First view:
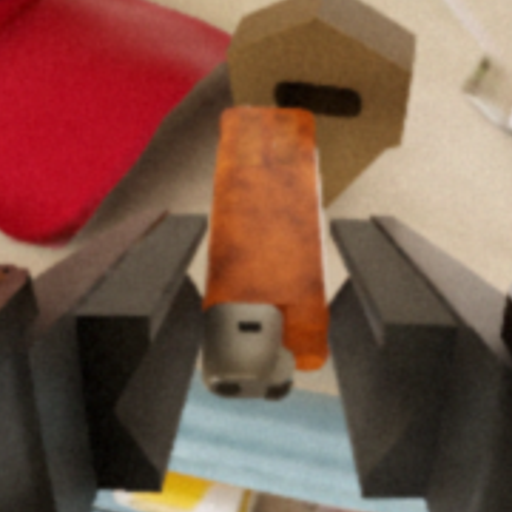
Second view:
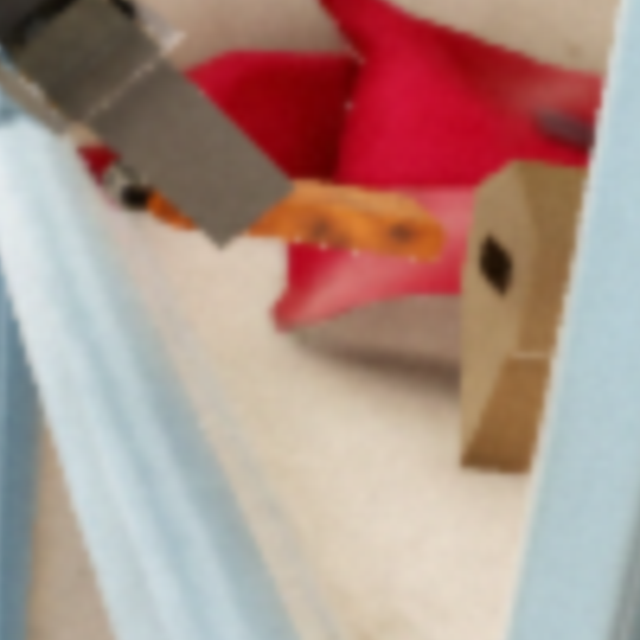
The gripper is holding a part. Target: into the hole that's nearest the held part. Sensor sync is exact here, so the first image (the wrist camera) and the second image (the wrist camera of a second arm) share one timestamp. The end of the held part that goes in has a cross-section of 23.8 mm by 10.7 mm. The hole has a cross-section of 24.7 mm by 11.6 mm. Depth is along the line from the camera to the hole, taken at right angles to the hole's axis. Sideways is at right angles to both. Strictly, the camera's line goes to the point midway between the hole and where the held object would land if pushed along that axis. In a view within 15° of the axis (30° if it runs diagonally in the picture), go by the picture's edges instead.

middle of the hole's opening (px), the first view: [317, 99]
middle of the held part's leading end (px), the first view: [267, 122]
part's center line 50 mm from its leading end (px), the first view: [266, 270]
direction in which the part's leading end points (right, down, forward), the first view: [0.00, -0.88, 0.48]
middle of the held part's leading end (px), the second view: [422, 229]
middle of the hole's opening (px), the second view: [495, 265]
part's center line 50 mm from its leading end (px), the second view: [230, 201]
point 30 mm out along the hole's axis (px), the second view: [370, 253]
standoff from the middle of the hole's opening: 15.8 mm
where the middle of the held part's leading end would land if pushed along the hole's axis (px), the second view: [486, 236]
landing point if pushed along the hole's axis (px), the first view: [280, 83]

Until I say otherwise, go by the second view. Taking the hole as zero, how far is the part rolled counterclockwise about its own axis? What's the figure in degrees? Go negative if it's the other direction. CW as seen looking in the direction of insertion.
-5

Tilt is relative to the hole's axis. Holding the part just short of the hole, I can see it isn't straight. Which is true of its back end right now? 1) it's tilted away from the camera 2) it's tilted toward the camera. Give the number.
2

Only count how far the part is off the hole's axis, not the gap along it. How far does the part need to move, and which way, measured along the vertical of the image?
7.2 mm toward the bottom

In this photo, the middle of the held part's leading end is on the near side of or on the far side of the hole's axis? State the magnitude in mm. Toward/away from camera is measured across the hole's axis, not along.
far side, 8.5 mm

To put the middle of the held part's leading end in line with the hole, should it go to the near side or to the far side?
near side

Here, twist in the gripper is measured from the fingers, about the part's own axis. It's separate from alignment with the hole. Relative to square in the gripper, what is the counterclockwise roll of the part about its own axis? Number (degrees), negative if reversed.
-1

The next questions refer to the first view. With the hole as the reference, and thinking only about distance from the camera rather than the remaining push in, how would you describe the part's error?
Closer to the camera than the target

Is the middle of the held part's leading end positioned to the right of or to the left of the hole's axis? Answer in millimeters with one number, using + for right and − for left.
-11.0

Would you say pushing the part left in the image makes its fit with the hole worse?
Yes
